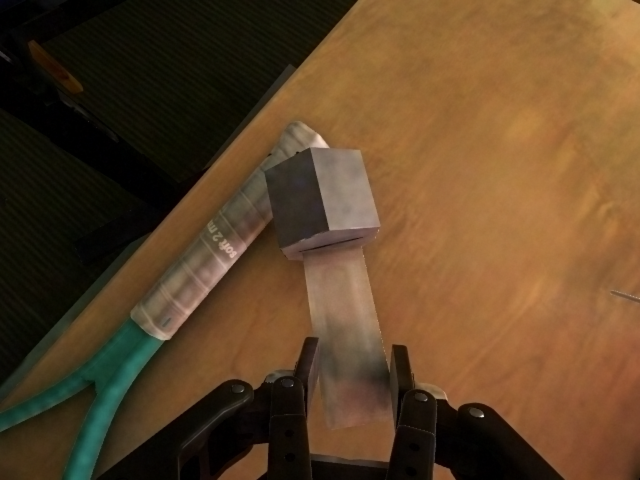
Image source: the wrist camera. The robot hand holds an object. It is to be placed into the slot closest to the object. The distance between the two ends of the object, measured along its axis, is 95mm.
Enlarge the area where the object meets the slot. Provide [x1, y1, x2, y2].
[240, 200, 510, 470]
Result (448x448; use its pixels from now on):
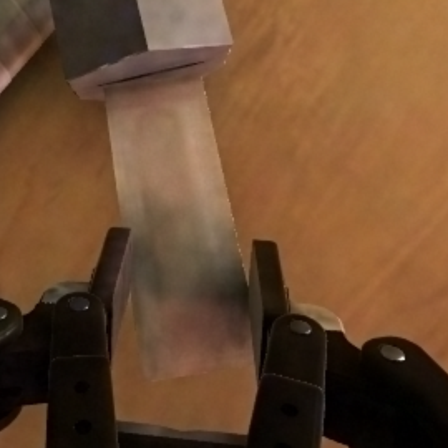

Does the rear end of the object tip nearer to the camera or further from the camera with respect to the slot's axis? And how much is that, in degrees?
nearer, 15 deg

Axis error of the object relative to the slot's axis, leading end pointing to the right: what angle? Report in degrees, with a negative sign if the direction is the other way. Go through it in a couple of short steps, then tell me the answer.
Leading end at x=152, y=80
50 mm back along its center line: x=176, y=216
If it were straight, that would be at x=184, y=219
The difference has a component of 7.3 px to the left
At about 3.0 px/mm, that's 7.3 / 3.0 = 2.4 mm
Its rear end leans asin(2.4 / 50) = 3° that way, so its leading end points to the right
=> +3

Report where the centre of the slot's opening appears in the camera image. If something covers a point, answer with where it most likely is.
x=150, y=73

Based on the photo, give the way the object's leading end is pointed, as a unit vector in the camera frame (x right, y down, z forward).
[-0.14, -0.87, 0.47]

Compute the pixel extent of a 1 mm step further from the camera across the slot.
0.6

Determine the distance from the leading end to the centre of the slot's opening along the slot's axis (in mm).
2.5 mm

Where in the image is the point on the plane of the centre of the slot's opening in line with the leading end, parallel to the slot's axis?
x=150, y=74
